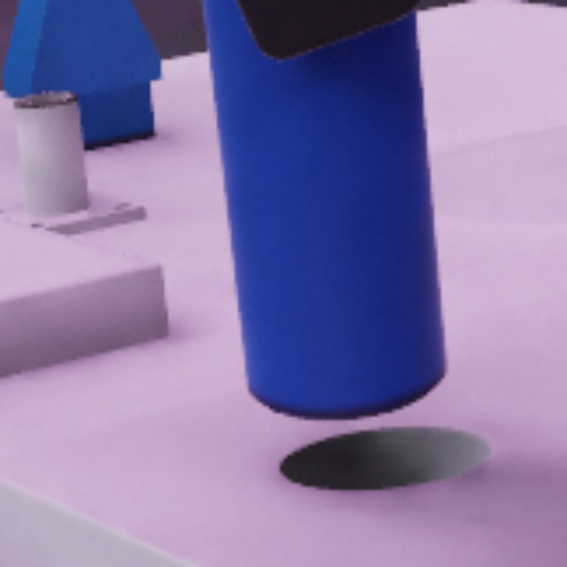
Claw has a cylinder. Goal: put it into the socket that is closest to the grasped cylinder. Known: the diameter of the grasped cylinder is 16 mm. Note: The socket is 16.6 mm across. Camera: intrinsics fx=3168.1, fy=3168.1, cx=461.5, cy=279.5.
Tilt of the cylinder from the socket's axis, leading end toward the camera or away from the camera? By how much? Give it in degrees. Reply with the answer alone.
away, 10 deg
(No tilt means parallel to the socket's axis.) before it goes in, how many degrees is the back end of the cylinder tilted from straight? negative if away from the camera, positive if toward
+10°
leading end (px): x=347, y=379
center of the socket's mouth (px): x=385, y=455
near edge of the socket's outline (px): x=389, y=486
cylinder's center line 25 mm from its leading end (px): x=317, y=82
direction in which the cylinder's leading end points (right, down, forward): [0.08, 0.91, 0.40]
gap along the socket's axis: 7 mm
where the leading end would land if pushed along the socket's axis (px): x=356, y=468
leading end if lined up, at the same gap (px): x=377, y=366
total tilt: 10 deg
